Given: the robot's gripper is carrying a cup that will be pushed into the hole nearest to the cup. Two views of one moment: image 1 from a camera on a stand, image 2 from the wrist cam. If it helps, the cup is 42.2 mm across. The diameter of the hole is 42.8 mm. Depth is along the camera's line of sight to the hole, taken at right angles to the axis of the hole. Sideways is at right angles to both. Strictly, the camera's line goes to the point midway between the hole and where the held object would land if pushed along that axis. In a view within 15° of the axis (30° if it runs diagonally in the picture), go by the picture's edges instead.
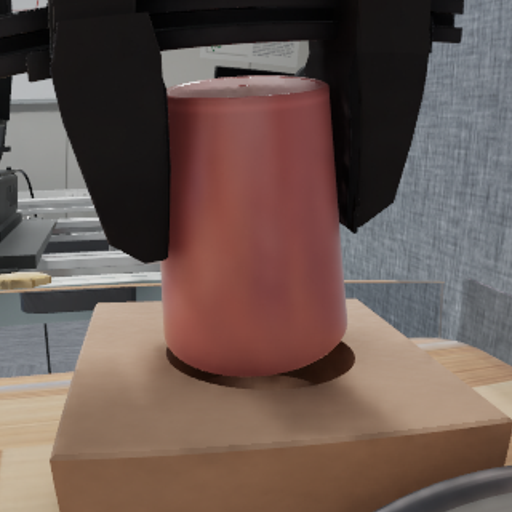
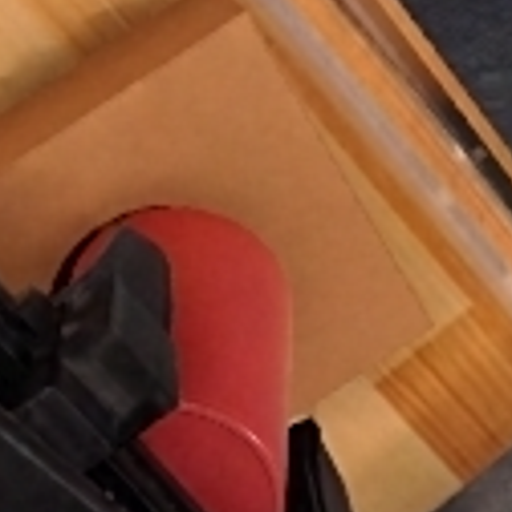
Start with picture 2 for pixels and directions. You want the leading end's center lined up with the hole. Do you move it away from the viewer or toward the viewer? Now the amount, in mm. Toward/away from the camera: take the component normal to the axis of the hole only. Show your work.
Picture 2: leading end at [178, 309], hole at [157, 307]
Picture 1: leading end at [255, 321], hole at [260, 350]
Let g be the gap along the axis, d the offset away from picture 2's camera, and s the offset to the right in picture 2
s ≈ 3.5 mm
In picture 2 it looks 1.9 mm out along the axis: 0.53 g + 0.85 d - 0.01 s = 1.9
In picture 1 it looks 6.6 mm out along the axis: 0.94 g + 0.01 d + 0.35 s = 6.6
Solving: g = 5.7 mm, d = -1.3 mm
Answer: 1.3 mm away
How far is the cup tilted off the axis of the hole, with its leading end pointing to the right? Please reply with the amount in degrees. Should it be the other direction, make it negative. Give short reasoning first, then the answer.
Leading end at [178, 309]
30 mm back along its center line: [173, 404]
If it were straight, that would be at [223, 402]
The difference has a component of 45.7 px to the left
At about 6.25 px/mm, that's 45.7 / 6.25 = 7.3 mm
Its rear end leans asin(7.3 / 30) = 14° that way, so its leading end points to the right
Answer: 14
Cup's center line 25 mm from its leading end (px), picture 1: [248, 219]
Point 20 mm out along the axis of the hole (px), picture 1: [264, 263]
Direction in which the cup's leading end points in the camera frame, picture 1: [-0.03, 0.84, 0.54]
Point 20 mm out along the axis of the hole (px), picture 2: [182, 364]
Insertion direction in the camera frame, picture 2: [-0.18, -0.27, 0.95]
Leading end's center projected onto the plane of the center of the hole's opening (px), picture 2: [171, 294]
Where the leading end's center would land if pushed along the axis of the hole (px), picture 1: [254, 345]
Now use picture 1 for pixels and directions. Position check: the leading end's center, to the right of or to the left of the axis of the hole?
Left
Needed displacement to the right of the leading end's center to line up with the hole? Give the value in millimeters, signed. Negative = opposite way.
1.5
